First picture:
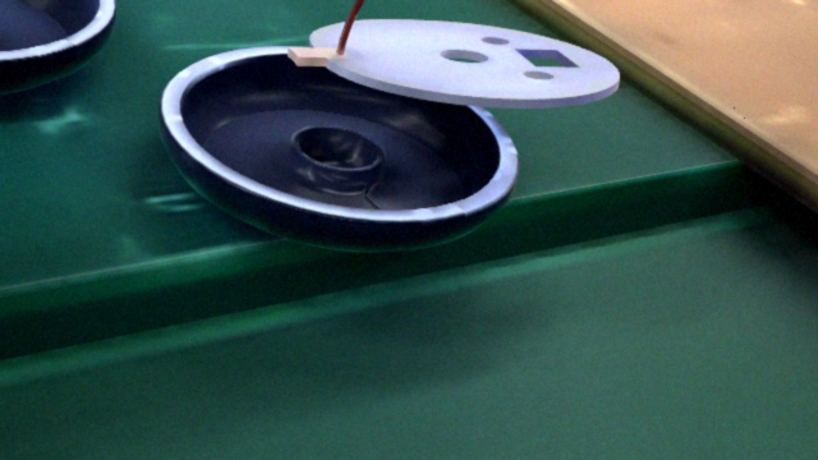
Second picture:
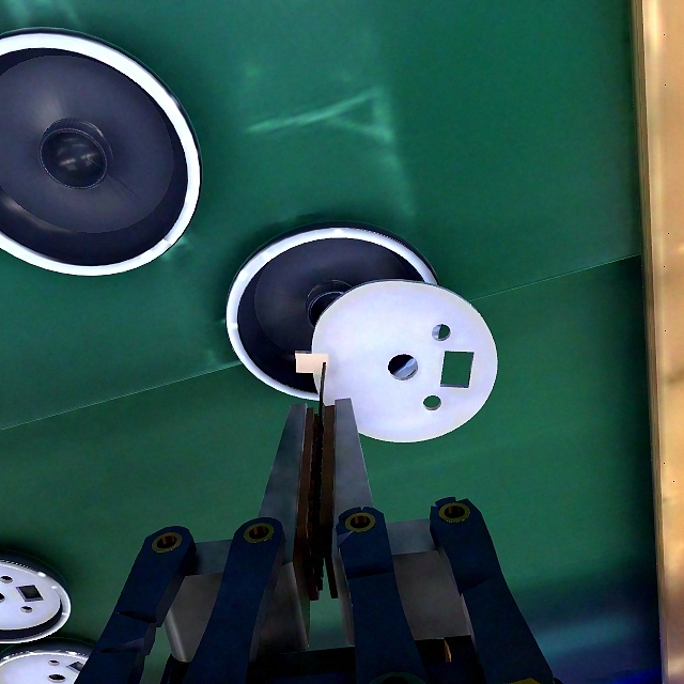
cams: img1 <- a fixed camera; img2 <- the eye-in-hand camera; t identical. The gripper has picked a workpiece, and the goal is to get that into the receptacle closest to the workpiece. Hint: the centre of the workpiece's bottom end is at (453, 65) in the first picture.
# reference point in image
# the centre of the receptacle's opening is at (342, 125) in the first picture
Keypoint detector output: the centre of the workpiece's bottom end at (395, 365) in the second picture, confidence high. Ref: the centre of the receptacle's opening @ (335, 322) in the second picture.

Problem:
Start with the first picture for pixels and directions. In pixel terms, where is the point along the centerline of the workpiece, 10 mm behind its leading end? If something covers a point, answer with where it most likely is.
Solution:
(459, 10)

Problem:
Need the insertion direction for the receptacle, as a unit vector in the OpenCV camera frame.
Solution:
[-0.19, 0.85, 0.50]

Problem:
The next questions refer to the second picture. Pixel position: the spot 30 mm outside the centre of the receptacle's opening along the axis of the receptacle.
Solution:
(341, 387)

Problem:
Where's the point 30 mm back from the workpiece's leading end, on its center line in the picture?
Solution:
(404, 423)

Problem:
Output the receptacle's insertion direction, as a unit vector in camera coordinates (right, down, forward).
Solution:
[-0.06, -0.62, 0.78]

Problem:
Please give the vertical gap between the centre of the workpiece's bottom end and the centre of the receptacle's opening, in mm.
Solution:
15.7 mm

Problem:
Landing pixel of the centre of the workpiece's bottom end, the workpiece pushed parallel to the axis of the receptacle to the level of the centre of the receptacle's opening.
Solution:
(389, 333)

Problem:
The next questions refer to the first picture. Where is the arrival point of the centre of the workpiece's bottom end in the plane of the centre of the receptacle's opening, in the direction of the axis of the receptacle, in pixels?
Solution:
(435, 141)

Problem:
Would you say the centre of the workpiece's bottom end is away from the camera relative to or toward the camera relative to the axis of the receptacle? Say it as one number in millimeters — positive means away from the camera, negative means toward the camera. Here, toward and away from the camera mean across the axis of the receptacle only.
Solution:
1.5

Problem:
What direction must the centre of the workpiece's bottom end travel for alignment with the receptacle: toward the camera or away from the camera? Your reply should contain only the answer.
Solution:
Toward

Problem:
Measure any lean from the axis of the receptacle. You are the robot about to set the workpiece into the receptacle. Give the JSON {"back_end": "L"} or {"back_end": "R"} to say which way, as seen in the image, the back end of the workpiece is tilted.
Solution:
{"back_end": "L"}

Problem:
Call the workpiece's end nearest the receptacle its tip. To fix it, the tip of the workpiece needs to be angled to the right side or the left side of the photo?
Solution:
It needs to be angled to the left side.

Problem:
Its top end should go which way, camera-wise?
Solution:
Toward the camera.

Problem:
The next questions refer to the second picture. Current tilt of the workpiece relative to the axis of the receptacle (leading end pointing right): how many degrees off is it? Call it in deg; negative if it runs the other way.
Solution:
1.2
